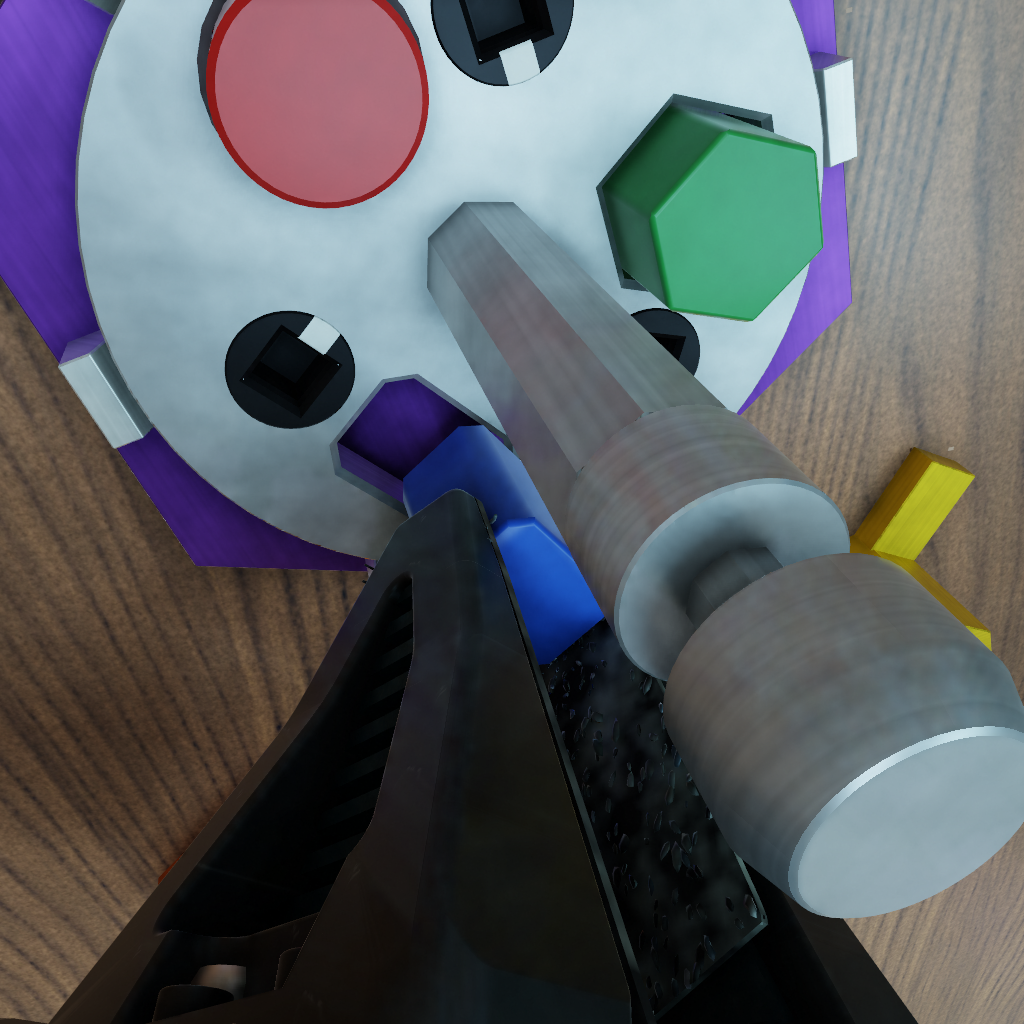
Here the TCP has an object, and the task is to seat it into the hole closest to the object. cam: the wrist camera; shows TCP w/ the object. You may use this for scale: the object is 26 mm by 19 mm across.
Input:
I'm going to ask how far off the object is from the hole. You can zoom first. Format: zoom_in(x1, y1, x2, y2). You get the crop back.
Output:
zoom_in(210, 260, 720, 770)
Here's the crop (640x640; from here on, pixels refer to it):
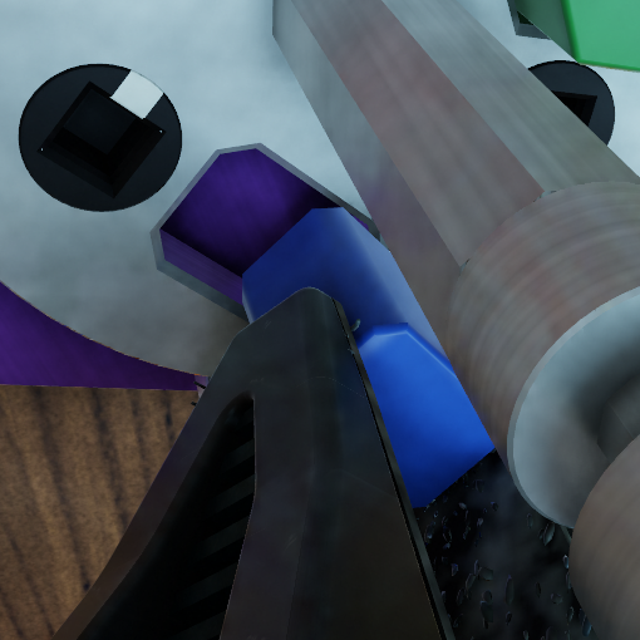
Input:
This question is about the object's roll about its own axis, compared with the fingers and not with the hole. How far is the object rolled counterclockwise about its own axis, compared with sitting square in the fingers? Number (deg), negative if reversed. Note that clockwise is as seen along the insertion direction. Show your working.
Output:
Across its leading end, its midline runs from [289, 336] to [387, 247]
Square in the fingers, that would run from [295, 341] to [380, 242]
So it's rolled about 8° clockwise
So: -8
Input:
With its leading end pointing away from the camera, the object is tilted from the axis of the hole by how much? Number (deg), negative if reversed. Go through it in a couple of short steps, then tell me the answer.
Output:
Leading end at [337, 292]
30 mm back along its center line: [398, 416]
If it were straight, that would be at [394, 421]
The difference has a component of 3.1 px towards the camera
At about 6.34 px/mm, that's 3.1 / 6.34 = 0.5 mm
Its back end leans asin(0.5 / 30) = 1° that way, so its leading end points away from the camera
So: 1
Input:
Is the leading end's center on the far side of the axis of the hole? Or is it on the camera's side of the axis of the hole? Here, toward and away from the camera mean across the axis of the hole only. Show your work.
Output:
Leading end at [337, 292], hole at [269, 246]
Gap along the axis ≈ 3.1 mm
Pushed straight in, it lands at [332, 281]
Its miss has a component of 55.6 px away from the camera
Scale that way ≈ 6.03 px/mm
Offset = 55.6 / 6.03 = 9.2 mm
So: far side
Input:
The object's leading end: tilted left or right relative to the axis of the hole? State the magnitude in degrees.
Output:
1° left
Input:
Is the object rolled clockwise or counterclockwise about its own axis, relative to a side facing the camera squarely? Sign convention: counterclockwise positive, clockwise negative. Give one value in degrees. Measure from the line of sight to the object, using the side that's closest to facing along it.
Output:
19
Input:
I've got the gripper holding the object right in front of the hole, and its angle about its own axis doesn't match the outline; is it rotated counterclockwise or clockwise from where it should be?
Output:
It's rotated 8° clockwise from where it should be.
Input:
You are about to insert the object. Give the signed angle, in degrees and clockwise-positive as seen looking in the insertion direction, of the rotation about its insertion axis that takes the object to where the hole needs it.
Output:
-8°
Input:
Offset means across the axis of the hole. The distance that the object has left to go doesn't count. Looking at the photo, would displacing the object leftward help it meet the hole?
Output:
Yes
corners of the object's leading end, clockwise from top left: [225, 284], [326, 190], [442, 300], [347, 384]
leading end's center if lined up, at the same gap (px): [273, 257]
